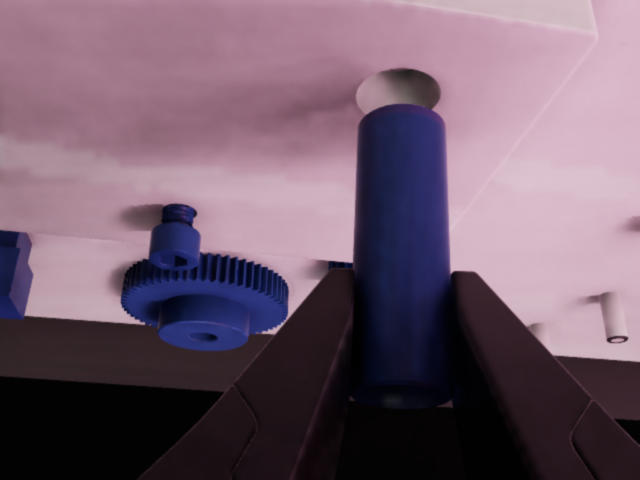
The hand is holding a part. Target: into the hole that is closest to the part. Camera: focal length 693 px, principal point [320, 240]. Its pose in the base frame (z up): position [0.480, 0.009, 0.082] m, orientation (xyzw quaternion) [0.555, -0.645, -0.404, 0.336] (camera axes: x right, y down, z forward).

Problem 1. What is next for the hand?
Move the part 8.5 mm farther from the camera. Then push it straight in.
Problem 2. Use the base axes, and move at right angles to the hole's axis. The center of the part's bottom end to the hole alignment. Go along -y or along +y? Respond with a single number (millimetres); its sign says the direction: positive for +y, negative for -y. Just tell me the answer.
0.6
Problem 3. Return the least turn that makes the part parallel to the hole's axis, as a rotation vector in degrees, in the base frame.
[2, 0, 0]
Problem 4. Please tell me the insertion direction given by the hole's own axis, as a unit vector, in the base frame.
[0.00, 0.00, -1.00]
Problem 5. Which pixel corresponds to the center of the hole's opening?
[398, 96]
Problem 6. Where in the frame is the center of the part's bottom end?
[401, 128]
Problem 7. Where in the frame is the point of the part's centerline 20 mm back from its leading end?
[401, 225]
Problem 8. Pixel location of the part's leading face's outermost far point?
[402, 152]
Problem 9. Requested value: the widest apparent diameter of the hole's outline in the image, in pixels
84
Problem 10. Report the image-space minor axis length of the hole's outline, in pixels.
52
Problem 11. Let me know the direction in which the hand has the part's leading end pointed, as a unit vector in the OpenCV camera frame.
[0.05, -0.90, 0.44]
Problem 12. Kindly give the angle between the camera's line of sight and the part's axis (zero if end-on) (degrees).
54
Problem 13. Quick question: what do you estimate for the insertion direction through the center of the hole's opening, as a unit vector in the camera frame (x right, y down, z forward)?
[0.02, -0.89, 0.45]
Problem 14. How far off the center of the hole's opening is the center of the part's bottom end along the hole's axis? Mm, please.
14.0 mm
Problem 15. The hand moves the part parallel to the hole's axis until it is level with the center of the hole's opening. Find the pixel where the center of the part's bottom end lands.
[398, 68]
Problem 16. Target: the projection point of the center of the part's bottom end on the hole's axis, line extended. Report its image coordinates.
[400, 154]
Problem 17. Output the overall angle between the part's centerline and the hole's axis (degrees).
2
